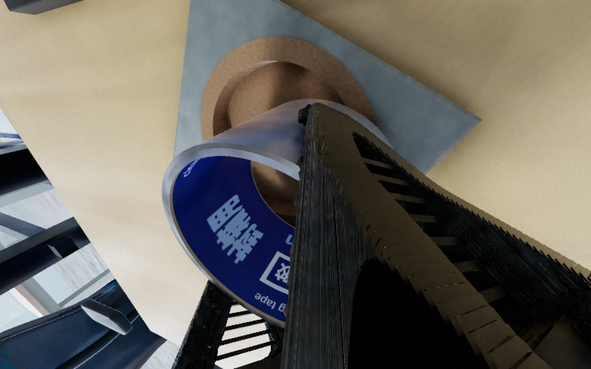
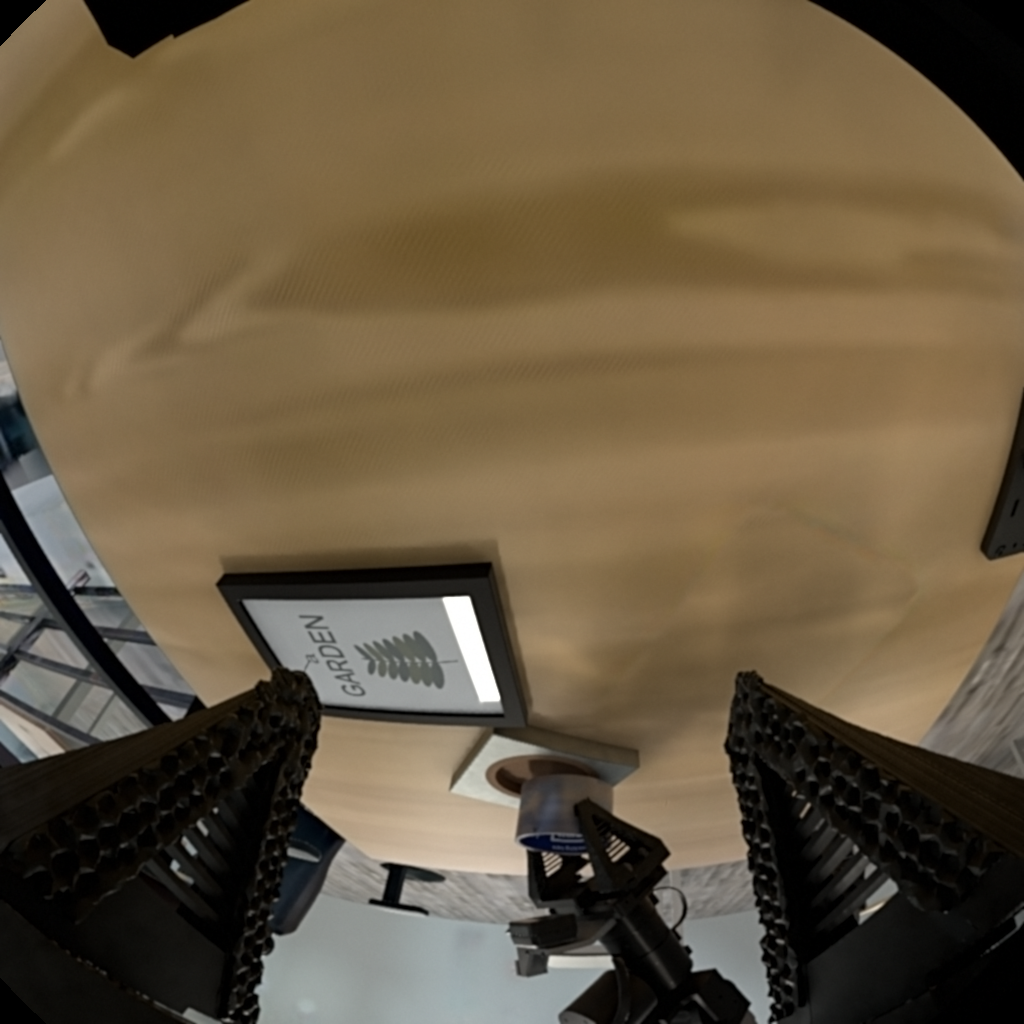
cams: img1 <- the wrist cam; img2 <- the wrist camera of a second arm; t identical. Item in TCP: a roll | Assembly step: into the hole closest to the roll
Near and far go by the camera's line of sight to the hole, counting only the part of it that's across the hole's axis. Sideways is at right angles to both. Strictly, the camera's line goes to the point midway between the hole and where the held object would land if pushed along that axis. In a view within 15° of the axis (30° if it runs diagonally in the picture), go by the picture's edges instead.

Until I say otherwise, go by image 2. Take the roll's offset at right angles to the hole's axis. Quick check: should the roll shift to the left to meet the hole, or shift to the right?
It should shift to the left.

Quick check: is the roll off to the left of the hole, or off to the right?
It's off to the right.

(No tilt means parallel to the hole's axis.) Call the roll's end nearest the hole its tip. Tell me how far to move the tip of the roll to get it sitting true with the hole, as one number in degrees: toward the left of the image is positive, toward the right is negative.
2.1°

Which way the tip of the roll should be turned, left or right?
It should be turned to the left.

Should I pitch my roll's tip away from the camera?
Yes.

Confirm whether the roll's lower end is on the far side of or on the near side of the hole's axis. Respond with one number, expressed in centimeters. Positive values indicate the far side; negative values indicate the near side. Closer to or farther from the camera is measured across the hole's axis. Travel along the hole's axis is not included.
+1.2

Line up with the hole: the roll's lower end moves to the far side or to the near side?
near side
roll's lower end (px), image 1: [313, 183]
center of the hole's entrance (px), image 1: [277, 150]
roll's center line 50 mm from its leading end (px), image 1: [264, 255]
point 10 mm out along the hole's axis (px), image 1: [268, 157]
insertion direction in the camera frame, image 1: [0.37, -0.45, 0.81]
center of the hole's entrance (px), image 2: [542, 780]
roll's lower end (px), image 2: [567, 791]
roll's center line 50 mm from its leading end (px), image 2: [563, 841]
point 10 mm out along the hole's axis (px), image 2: [541, 790]
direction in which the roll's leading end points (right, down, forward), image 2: [0.13, -0.59, 0.79]
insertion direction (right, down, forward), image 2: [0.10, -0.54, 0.84]
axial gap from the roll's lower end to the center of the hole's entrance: 0.4 cm
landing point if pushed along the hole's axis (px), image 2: [567, 786]
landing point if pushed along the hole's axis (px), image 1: [315, 179]
